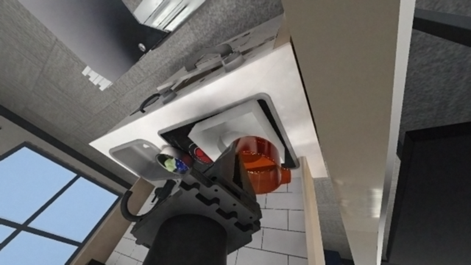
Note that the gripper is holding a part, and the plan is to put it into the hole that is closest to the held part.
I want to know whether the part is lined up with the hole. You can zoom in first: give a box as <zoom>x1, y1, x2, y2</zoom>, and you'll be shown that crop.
<zoom>180, 80, 320, 220</zoom>
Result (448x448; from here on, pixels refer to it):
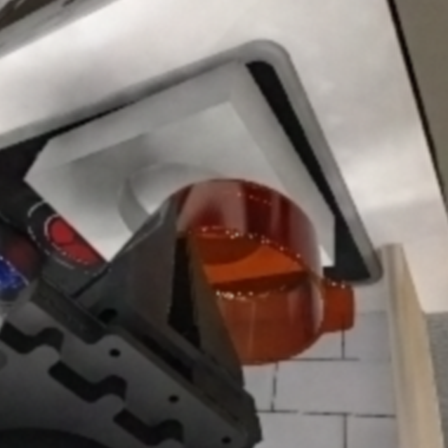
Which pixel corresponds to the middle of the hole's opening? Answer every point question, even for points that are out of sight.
(190, 219)
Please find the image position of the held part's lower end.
(232, 241)
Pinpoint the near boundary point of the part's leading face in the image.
(250, 179)
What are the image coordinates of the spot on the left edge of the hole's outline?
(117, 200)
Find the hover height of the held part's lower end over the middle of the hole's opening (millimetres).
20
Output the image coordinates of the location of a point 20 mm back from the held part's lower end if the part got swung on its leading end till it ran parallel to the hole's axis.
(226, 276)
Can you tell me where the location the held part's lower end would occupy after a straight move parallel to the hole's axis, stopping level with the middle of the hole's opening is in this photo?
(238, 211)
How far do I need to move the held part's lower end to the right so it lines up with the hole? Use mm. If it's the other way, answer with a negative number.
-24
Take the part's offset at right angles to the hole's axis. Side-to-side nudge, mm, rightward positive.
-24 mm
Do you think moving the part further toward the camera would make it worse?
Yes
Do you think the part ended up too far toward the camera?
Yes
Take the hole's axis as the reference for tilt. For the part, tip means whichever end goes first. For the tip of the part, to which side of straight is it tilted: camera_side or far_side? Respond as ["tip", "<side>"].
["tip", "far_side"]
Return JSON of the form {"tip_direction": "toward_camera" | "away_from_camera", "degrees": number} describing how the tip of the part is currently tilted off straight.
{"tip_direction": "away_from_camera", "degrees": 8}
